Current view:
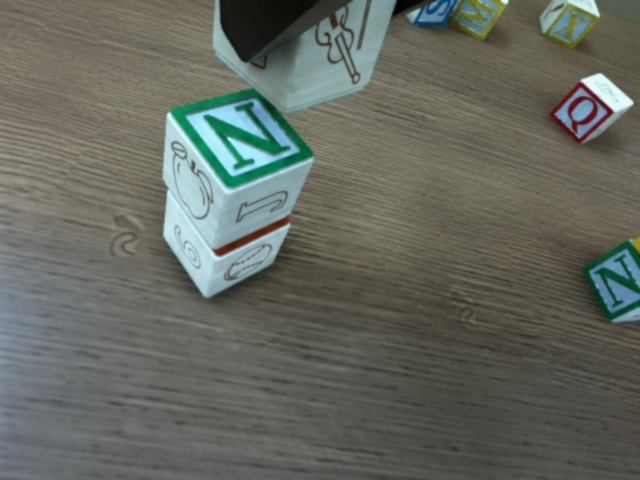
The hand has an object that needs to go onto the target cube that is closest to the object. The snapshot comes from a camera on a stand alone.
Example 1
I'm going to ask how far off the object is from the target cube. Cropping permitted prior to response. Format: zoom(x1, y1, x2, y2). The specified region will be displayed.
zoom(110, 0, 470, 360)
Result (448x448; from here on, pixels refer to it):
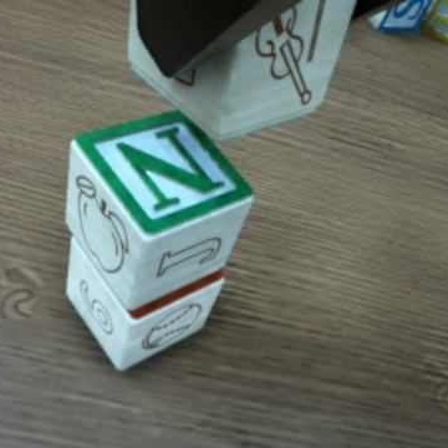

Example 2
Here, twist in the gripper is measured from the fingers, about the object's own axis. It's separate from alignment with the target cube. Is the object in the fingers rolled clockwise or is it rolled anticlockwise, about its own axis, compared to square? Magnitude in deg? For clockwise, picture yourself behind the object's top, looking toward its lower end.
Clockwise, 1.5°

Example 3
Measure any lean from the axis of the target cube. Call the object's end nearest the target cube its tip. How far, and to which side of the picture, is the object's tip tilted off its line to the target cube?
5.9° to the right

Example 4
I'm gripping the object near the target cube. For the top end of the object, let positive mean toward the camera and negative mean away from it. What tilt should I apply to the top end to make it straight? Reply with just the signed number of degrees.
6.8

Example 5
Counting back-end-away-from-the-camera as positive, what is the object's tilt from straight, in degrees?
6.8 degrees

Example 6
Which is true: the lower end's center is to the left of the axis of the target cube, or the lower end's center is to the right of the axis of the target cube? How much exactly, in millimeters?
Right, 7.2 mm

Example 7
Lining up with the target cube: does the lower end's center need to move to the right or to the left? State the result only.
Left

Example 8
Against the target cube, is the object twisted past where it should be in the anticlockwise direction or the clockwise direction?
anticlockwise

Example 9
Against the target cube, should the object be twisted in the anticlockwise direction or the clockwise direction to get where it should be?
clockwise

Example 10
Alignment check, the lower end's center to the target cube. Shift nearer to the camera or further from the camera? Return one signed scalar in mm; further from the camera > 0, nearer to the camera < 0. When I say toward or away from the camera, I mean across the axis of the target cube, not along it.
-11.2

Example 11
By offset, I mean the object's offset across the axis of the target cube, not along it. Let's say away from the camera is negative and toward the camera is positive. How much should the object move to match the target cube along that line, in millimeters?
+11.2 mm

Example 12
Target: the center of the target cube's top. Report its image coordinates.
(167, 165)

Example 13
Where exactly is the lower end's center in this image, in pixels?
(225, 89)

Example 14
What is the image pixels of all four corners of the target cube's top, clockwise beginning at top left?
(71, 135), (183, 107), (256, 193), (147, 235)

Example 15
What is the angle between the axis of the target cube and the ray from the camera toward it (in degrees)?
46.7°

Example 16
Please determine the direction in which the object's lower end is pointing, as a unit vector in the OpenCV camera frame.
[-0.23, 0.65, 0.73]

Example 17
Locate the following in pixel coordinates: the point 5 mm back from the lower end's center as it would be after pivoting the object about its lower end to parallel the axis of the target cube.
(231, 69)

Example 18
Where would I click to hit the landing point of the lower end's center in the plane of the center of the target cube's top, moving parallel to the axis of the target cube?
(208, 142)
